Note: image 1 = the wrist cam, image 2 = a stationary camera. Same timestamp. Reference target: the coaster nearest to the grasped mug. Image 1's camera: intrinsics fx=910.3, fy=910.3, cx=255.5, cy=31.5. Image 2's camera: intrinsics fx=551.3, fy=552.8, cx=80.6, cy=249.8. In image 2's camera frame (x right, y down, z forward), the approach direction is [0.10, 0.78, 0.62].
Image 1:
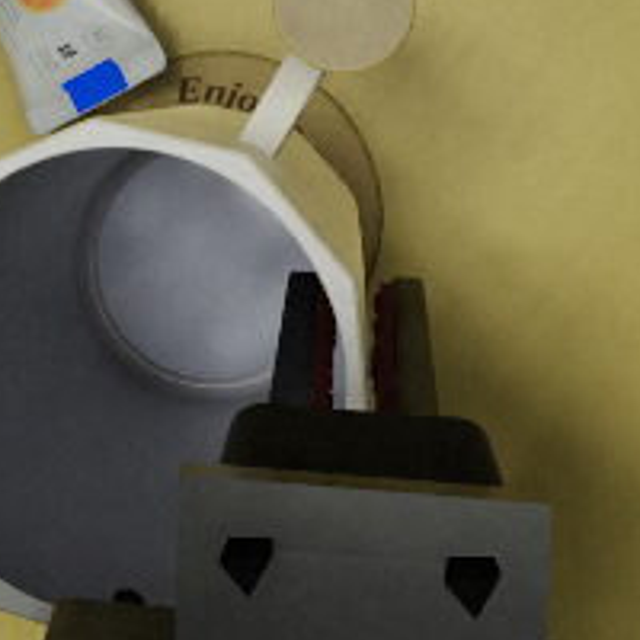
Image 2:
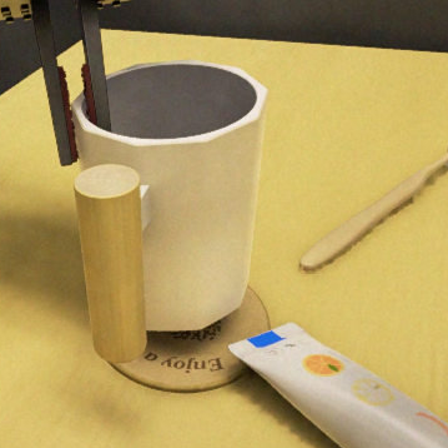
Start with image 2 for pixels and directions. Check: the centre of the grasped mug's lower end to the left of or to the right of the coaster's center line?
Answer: left

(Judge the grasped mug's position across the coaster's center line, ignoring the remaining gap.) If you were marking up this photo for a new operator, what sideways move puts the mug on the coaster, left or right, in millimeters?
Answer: Right, 4.9 mm

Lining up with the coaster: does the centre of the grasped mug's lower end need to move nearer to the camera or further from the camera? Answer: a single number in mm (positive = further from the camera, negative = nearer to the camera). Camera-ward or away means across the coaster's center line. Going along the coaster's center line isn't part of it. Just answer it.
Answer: -6.8

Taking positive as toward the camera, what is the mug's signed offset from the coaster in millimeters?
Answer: -6.8 mm

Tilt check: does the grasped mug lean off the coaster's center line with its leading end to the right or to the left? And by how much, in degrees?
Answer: right, 1°

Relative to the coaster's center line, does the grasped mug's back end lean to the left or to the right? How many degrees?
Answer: left, 1°

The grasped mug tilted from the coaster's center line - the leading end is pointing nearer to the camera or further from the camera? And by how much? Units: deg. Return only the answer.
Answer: further, 1°
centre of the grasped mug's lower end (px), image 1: [213, 257]
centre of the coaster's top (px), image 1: [217, 214]
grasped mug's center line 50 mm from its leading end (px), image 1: [178, 299]
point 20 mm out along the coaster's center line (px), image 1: [205, 225]
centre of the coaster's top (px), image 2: [179, 316]
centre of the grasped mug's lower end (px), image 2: [170, 276]
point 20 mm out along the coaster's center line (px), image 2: [179, 290]
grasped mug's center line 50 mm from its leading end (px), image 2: [168, 201]
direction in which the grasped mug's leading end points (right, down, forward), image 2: [0.12, 0.77, 0.63]
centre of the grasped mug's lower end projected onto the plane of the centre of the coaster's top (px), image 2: [170, 307]
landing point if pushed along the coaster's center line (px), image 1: [227, 240]

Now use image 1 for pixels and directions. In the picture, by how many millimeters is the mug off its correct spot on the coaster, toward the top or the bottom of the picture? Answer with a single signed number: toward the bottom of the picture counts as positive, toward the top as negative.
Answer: +7.9 mm
